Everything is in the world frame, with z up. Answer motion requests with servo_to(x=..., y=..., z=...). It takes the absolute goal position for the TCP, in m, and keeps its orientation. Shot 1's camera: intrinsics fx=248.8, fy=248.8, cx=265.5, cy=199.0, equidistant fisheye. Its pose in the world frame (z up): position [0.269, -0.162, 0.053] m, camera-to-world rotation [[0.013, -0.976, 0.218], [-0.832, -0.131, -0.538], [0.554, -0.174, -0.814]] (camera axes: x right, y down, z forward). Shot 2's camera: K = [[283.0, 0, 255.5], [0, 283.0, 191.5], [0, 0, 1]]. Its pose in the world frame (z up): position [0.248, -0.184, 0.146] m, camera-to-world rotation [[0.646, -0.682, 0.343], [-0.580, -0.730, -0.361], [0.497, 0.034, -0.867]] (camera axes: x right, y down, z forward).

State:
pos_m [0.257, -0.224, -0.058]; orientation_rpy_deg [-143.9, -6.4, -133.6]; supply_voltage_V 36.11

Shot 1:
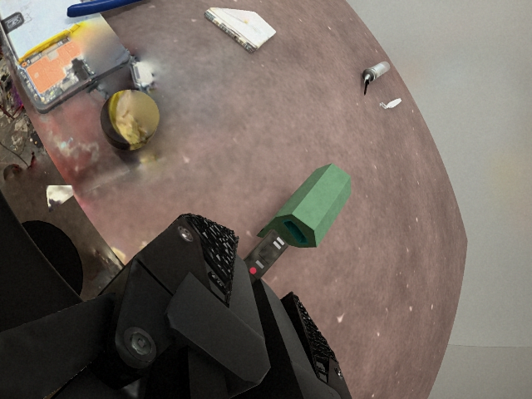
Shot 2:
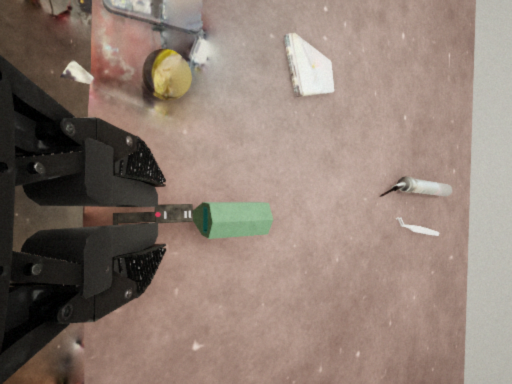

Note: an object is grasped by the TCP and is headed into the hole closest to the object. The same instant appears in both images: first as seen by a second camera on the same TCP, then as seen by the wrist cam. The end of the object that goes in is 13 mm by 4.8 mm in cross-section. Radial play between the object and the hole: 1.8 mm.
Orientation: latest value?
[-143.9, -6.4, -133.6]
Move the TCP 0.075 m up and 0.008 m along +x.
servo_to(x=0.265, y=-0.224, z=0.017)
